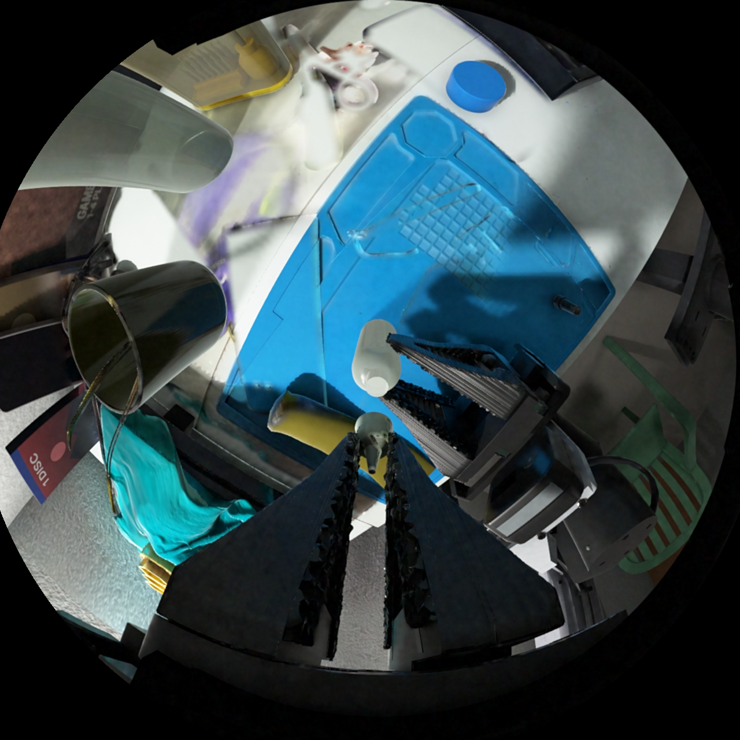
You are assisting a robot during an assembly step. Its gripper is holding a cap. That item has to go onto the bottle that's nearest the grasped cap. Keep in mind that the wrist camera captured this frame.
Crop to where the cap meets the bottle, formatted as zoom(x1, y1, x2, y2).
zoom(300, 360, 470, 530)
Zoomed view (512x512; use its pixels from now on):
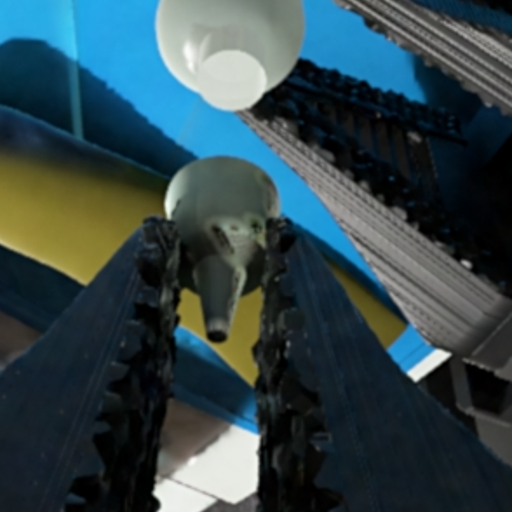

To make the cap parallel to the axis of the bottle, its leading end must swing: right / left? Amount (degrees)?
0°

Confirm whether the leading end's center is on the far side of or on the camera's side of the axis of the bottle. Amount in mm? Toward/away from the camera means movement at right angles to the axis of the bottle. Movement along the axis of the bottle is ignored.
far side, 3 mm

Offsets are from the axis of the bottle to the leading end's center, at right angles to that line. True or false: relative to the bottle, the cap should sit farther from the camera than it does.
False

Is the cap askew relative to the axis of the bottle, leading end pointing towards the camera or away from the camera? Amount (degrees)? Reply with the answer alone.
towards, 1°

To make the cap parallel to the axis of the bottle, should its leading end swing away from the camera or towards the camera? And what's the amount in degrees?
away, 1°
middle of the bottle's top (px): (231, 81)
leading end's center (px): (223, 200)
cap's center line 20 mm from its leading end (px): (217, 311)
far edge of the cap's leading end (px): (221, 243)
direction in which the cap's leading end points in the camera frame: [0.05, -0.45, 0.89]
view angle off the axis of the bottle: 29°
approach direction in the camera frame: [0.04, -0.44, 0.90]
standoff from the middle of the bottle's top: 27 mm
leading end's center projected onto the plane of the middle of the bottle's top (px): (229, 96)
